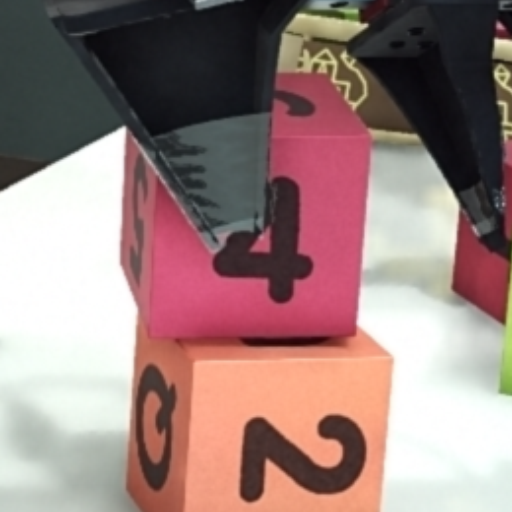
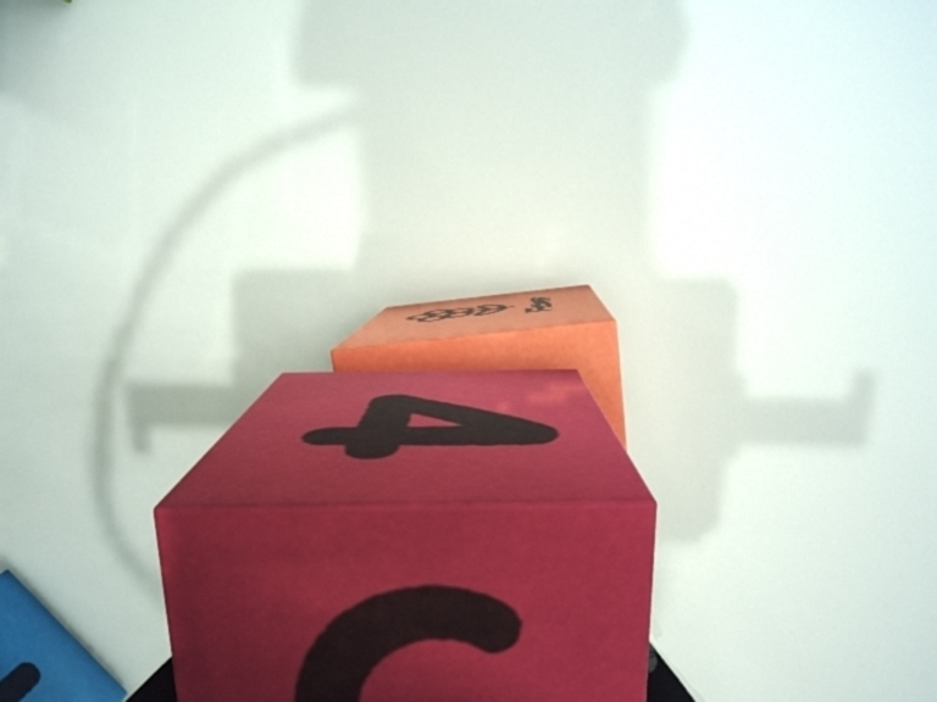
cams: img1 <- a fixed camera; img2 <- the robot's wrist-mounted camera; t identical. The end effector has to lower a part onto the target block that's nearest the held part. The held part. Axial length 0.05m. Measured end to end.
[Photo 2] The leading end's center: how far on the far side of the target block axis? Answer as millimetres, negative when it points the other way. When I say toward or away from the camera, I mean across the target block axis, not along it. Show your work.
Photo 2: leading end at (433, 505), target block at (486, 468)
Photo 1: leading end at (233, 299), target block at (262, 326)
Let g be the gap along the axis, d the offset away from photo 2's camera, and s the offset to the right in photo 2
s ≈ -7.9 mm
In photo 2 it looks 7.7 mm out along the axis: 0.37 g + 0.92 d + 0.08 s = 7.7
In photo 1 it looks 6.1 mm out along the axis: 0.96 g - 0.29 s = 6.1
Solving: g = 4.0 mm, d = 7.5 mm
So: 7.5
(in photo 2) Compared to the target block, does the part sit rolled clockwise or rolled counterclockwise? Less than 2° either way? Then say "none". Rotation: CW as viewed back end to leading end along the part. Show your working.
Across its leading end, its midline runs from (291, 507) to (574, 503)
Matched to the target block, that would run from (293, 522) to (574, 489)
So it's rolled about 7° clockwise
So: Clockwise
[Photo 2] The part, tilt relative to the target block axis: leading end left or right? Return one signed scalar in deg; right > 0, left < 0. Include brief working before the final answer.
Leading end at (433, 505)
30 mm back along its center line: (423, 606)
If it were straight, that would be at (404, 600)
The difference has a component of 19.5 px right
At about 7.41 px/mm, that's 19.5 / 7.41 = 2.6 mm
Its back end leans asin(2.6 / 30) = 5° that way, so its leading end points left
So: -5
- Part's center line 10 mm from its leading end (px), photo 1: (236, 260)
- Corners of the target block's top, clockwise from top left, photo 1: (136, 297), (325, 294), (396, 356), (193, 361)
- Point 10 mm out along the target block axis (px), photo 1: (265, 286)
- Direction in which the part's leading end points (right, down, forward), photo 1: [-0.03, 0.94, 0.34]
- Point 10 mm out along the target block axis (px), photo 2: (483, 491)
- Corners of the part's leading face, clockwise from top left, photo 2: (280, 371), (578, 368), (571, 627), (300, 630)
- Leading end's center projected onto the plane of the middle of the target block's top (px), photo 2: (435, 496)
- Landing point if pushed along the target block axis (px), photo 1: (232, 314)
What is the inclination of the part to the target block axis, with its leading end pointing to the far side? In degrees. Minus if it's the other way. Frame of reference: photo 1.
5
